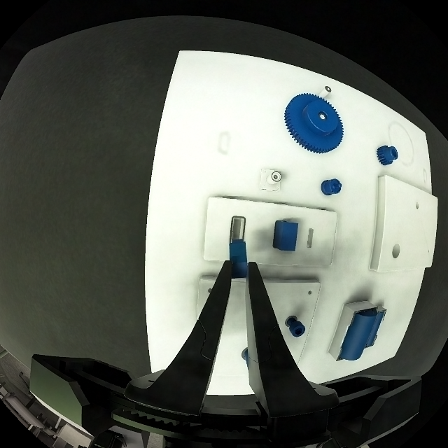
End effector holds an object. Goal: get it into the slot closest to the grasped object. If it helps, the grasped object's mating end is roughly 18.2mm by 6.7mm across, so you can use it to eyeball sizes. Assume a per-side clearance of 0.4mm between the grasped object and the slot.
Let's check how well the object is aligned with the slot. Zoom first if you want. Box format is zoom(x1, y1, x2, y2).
zoom(190, 190, 290, 290)
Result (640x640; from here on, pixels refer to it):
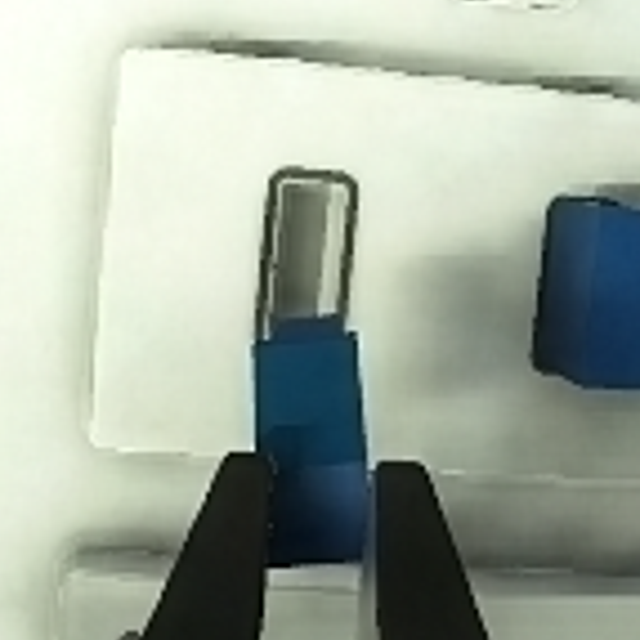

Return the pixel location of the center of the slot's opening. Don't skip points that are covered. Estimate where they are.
(306, 264)

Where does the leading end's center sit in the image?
(315, 398)

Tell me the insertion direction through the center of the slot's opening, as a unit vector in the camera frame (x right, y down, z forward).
[-0.06, -0.05, 1.00]

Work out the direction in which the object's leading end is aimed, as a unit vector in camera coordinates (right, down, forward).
[0.07, -0.25, 0.96]

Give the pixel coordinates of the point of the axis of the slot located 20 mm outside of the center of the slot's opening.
(331, 280)

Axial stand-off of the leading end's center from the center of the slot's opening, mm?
Can't tell exactly from nearly end-on: about 11 to 27 mm. A look from the side would settle it.

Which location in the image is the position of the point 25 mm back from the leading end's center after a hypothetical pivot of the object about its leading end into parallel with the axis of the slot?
(356, 455)

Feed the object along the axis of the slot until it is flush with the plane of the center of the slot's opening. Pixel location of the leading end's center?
(287, 360)

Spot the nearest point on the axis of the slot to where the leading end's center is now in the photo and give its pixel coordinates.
(338, 285)

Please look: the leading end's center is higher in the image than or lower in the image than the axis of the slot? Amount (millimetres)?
lower, 12 mm

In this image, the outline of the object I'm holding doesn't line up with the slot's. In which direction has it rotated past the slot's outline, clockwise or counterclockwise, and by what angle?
Counterclockwise, 12°.

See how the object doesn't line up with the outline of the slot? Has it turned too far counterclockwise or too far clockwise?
counterclockwise

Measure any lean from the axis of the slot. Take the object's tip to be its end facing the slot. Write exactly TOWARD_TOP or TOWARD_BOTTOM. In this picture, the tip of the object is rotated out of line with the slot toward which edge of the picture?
TOWARD_TOP

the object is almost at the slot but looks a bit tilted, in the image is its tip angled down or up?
its tip is angled up.

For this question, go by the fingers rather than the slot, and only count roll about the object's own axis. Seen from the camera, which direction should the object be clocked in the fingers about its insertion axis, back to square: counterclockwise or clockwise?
clockwise

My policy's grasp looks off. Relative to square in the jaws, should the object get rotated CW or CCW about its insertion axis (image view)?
CW
